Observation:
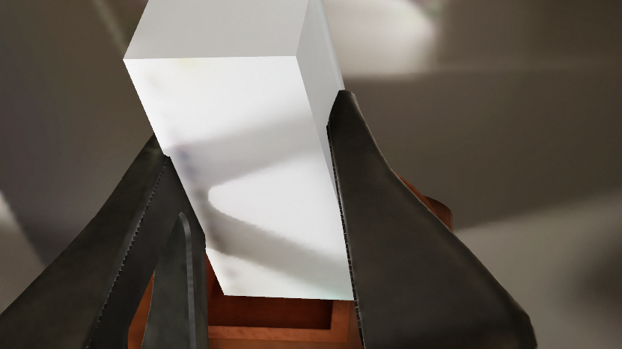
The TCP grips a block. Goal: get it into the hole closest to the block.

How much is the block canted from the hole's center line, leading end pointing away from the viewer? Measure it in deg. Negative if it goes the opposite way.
-1
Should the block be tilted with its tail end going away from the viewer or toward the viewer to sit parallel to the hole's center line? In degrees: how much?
Toward, 1°
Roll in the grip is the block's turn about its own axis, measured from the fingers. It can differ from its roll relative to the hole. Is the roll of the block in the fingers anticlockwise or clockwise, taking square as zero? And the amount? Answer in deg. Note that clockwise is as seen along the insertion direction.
Clockwise, 12°
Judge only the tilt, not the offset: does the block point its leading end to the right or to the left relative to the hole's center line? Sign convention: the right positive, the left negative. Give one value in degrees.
+1
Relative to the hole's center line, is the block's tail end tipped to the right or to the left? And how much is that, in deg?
Left, 1°
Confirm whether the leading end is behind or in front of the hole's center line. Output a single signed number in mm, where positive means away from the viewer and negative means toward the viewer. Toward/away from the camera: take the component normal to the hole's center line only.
+3.1
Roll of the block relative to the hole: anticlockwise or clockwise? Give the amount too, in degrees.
Clockwise, 2°
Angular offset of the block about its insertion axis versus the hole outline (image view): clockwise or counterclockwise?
clockwise
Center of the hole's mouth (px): (263,278)
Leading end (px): (302,251)
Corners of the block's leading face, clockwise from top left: (245,208), (375,210), (365,300), (224,295)
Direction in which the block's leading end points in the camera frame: [0.15, 0.69, 0.71]
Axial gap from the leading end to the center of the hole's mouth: 1.9 mm
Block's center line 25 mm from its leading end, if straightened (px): (286,176)
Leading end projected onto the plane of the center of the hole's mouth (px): (303,257)
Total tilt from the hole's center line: 2°
